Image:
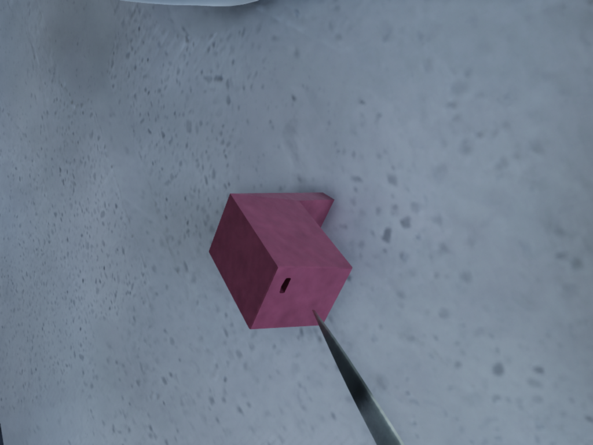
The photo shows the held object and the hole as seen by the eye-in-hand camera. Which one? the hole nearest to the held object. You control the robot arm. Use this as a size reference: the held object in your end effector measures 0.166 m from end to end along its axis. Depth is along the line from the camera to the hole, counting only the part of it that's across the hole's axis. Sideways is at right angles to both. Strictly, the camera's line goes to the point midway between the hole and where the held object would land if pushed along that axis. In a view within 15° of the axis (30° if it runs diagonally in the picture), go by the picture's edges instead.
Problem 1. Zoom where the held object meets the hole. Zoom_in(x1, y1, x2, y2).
zoom_in(230, 250, 360, 380)
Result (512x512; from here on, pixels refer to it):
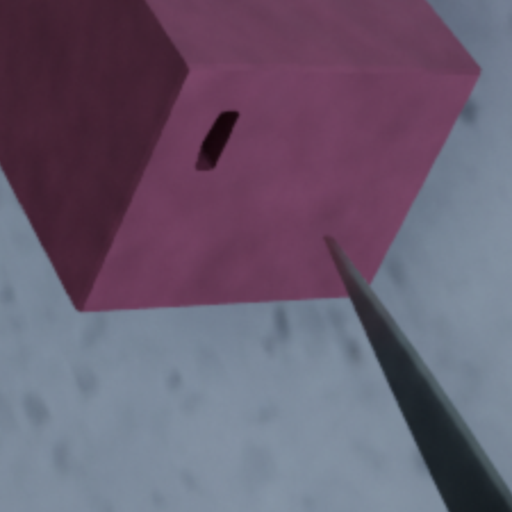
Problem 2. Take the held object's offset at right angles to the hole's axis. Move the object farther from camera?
No
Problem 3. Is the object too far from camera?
Yes
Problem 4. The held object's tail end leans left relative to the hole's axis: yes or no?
yes
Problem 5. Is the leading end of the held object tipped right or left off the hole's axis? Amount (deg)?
4° right
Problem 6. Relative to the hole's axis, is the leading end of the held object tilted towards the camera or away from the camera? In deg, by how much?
3° away
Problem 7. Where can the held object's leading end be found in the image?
(327, 235)
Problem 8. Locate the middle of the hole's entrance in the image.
(215, 141)
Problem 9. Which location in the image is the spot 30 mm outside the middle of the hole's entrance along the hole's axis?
(429, 474)
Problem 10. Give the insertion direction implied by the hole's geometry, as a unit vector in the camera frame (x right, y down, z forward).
[-0.43, -0.57, 0.70]
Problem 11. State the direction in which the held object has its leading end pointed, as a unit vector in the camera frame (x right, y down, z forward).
[-0.36, -0.58, 0.73]
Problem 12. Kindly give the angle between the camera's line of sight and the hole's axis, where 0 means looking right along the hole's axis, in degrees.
51
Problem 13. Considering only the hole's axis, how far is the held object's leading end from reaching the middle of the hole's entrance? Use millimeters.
7 mm
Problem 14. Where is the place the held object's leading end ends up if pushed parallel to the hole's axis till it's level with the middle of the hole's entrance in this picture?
(282, 167)
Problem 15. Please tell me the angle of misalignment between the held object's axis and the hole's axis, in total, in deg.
5
